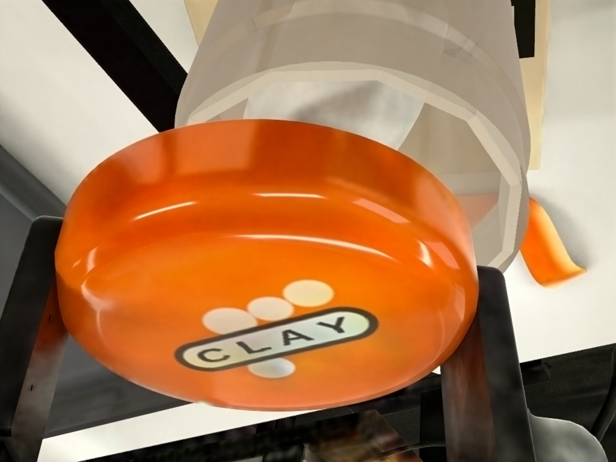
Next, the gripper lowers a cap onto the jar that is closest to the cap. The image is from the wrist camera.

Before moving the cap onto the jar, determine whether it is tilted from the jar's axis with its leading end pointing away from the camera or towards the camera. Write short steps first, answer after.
Leading end at (269, 259)
10 mm back along its center line: (267, 307)
If it were straight, that would be at (260, 302)
The difference has a component of 3.9 px away from the camera
At about 3.54 px/mm, that's 3.9 / 3.54 = 1.1 mm
Its tail end leans asin(1.1 / 10) = 6° that way, so its leading end points towards the camera
So: Towards
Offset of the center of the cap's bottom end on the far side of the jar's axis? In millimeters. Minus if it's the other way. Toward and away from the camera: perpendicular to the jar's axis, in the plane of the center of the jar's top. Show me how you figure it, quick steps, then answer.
Leading end at (269, 259), jar at (339, 218)
Gap along the axis ≈ 8.0 mm
Pushed straight on, it lands at (276, 228)
Its miss has a component of 20.9 px away from the camera
Scale that way ≈ 3.74 px/mm
Offset = 20.9 / 3.74 = 5.6 mm
So: 5.6
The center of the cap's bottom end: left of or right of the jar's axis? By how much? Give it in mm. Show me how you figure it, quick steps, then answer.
Leading end at (269, 259), jar at (339, 218)
Gap along the axis ≈ 8.0 mm
Pushed straight on, it lands at (276, 228)
Its miss has a component of 60.8 px left
Scale that way ≈ 5.37 px/mm
Offset = 60.8 / 5.37 = 11.3 mm
So: Left, 11.3 mm
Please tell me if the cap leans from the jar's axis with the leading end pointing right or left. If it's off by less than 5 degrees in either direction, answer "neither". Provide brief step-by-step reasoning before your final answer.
Leading end at (269, 259)
10 mm back along its center line: (267, 307)
If it were straight, that would be at (260, 302)
The difference has a component of 6.7 px right
At about 5.79 px/mm, that's 6.7 / 5.79 = 1.2 mm
Its tail end leans asin(1.2 / 10) = 7° that way, so its leading end points left
So: Left
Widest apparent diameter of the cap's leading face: 408 px
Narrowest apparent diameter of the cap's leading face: 236 px
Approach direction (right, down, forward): [0.12, -0.71, 0.69]
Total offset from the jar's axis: 12.6 mm
